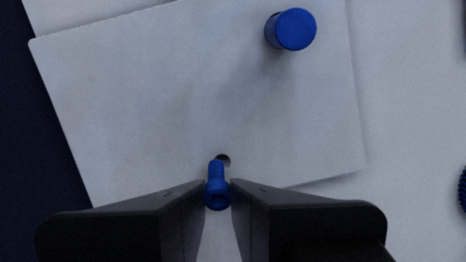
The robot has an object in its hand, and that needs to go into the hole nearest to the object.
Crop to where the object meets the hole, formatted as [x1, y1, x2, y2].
[160, 130, 260, 230]
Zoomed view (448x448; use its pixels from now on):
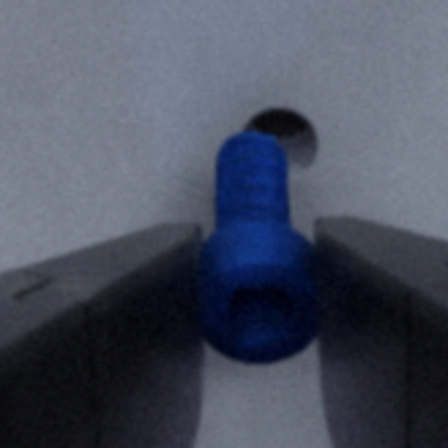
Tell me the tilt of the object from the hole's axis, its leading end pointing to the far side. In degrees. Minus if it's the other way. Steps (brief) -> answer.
Leading end at (251, 160)
20 mm back along its center line: (257, 266)
If it were straight, that would be at (244, 237)
The difference has a component of 30.4 px to the far side
At about 9.06 px/mm, that's 30.4 / 9.06 = 3.4 mm
Its back end leans asin(3.4 / 20) = 10° that way, so its leading end points to the near side
Answer: -10
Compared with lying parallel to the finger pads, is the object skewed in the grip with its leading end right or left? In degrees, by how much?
2 degrees left
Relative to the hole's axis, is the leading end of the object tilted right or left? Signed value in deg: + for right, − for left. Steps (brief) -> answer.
Leading end at (251, 160)
20 mm back along its center line: (257, 266)
If it were straight, that would be at (244, 237)
The difference has a component of 15.0 px right
At about 10.01 px/mm, that's 15.0 / 10.01 = 1.5 mm
Its back end leans asin(1.5 / 20) = 4° that way, so its leading end points left
Answer: -4
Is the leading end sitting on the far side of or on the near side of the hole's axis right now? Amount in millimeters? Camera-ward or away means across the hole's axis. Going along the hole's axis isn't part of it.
1.3 mm to the near side
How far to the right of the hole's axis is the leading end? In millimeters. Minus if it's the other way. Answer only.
-3.0
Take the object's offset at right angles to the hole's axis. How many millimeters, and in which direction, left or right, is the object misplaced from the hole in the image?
3.0 mm, left
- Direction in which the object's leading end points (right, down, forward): [-0.08, -0.44, 0.89]
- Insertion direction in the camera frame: [-0.01, -0.28, 0.96]
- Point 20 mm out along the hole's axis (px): (275, 215)
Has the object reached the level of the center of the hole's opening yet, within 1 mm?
No
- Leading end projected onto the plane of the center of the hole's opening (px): (254, 133)
